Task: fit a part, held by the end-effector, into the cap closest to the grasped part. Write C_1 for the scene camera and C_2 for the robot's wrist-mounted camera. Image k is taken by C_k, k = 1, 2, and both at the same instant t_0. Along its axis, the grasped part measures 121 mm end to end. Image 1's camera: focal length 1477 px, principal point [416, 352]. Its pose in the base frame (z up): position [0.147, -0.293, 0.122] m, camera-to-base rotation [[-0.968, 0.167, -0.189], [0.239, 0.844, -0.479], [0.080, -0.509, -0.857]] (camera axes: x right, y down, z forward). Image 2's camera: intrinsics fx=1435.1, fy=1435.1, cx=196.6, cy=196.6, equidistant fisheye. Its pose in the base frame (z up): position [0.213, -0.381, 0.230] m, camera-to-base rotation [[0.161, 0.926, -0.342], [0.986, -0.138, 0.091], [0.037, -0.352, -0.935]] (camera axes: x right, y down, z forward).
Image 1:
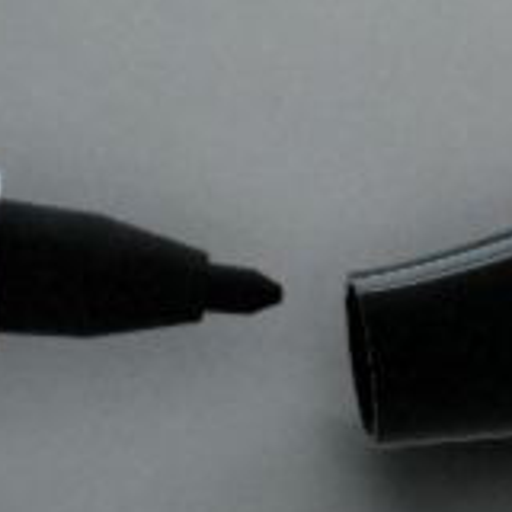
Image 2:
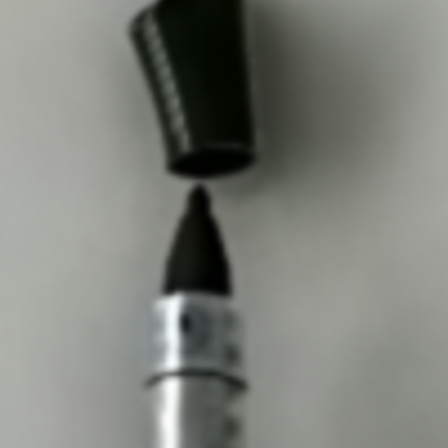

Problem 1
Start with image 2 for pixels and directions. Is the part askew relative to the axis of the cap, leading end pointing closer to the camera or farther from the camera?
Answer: farther
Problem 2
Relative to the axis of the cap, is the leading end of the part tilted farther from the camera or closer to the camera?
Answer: farther
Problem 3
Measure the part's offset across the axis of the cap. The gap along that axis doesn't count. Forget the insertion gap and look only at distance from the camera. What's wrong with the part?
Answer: Too close to the camera.
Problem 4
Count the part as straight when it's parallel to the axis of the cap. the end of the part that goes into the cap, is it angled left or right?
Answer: right
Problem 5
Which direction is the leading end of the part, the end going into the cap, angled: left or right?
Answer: right
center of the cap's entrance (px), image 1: [360, 360]
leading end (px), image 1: [283, 294]
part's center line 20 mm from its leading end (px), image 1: [40, 269]
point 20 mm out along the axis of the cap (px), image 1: [131, 390]
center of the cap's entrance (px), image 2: [212, 162]
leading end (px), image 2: [198, 185]
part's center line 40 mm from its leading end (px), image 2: [195, 415]
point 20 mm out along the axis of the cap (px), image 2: [226, 277]
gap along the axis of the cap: 6.2 mm
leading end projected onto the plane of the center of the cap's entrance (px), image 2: [194, 148]
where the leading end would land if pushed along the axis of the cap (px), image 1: [356, 285]
